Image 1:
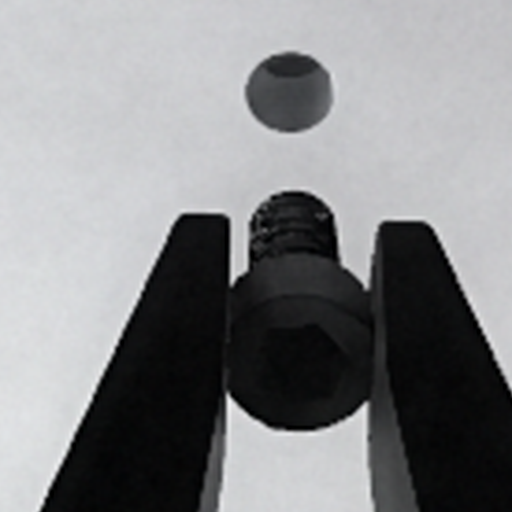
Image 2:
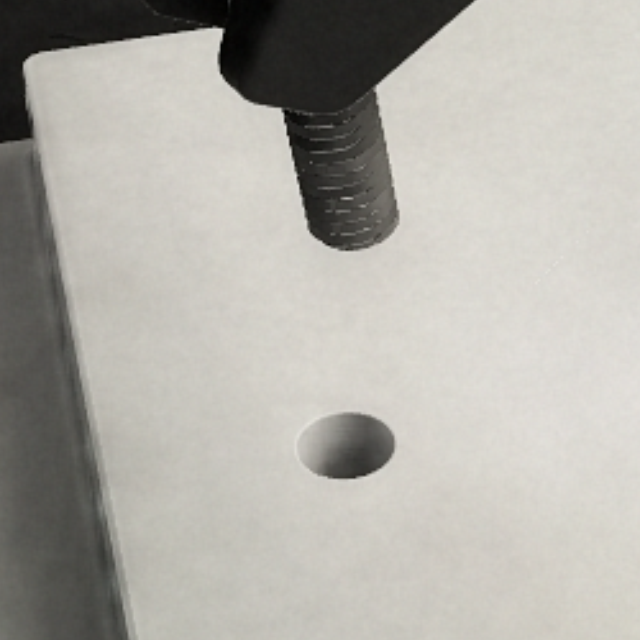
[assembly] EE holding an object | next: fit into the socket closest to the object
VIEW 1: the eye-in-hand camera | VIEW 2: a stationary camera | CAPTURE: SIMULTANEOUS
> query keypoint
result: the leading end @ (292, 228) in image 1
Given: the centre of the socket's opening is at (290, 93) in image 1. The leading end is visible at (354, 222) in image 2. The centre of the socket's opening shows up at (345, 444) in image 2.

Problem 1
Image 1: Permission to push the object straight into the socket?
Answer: Not yet. Swing the object's back end 7 degrees to the far side, pivoting on its leading end. Shift the object 2.3 mm to the near side. Then slide it straight in.
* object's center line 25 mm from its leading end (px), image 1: (299, 346)
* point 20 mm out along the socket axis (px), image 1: (291, 182)
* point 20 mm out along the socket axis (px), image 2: (334, 275)
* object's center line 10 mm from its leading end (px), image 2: (335, 132)
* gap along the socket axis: 24.6 mm
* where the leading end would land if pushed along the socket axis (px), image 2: (365, 434)
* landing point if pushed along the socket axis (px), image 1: (290, 113)
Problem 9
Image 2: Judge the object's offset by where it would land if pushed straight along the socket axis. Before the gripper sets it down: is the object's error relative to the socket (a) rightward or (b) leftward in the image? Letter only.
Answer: a
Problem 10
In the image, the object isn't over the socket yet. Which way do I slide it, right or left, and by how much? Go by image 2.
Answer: Left, 2.0 mm
